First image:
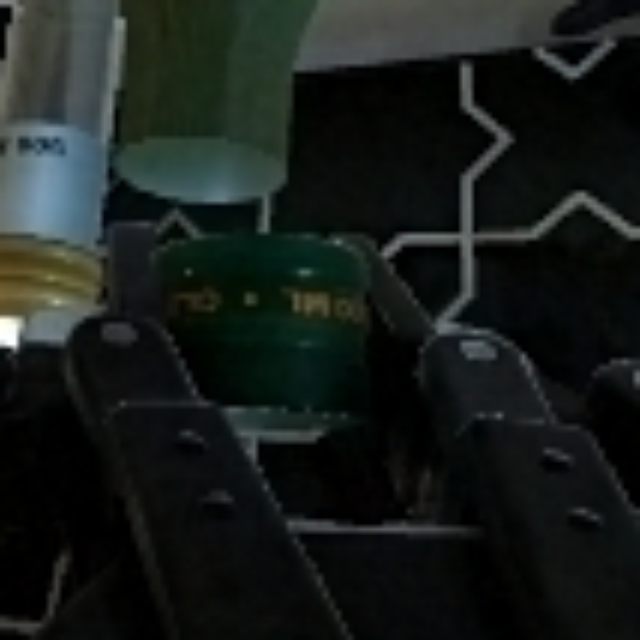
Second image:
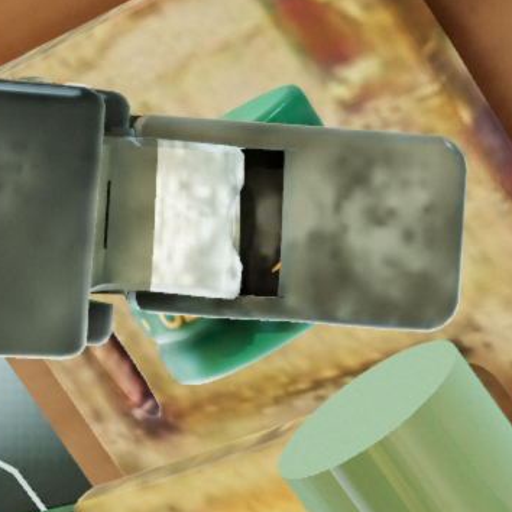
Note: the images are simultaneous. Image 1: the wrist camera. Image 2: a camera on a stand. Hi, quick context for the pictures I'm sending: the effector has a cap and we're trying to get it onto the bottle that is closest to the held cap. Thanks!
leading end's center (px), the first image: (256, 257)
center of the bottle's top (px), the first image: (199, 171)
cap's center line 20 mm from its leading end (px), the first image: (255, 397)
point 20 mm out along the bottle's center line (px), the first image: (188, 302)
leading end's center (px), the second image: (289, 315)
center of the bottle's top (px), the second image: (366, 408)
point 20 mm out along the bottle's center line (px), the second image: (267, 273)
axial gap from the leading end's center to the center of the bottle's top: 12.0 mm
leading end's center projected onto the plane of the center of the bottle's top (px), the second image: (346, 394)
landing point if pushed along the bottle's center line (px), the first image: (261, 180)

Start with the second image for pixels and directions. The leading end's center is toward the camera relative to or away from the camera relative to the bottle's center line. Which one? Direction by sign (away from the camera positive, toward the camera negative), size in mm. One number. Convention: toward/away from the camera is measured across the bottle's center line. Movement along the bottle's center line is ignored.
9.2

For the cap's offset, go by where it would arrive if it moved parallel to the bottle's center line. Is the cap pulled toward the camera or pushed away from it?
pushed

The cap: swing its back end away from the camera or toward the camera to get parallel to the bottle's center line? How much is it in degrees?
toward, 4.8 degrees

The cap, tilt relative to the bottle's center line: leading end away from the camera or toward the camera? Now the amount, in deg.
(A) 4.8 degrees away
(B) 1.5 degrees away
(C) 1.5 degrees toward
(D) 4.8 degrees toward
D

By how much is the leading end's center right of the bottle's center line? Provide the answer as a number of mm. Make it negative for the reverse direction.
-0.9

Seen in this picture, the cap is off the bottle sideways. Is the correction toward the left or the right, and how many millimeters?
Toward the right, 0.9 mm
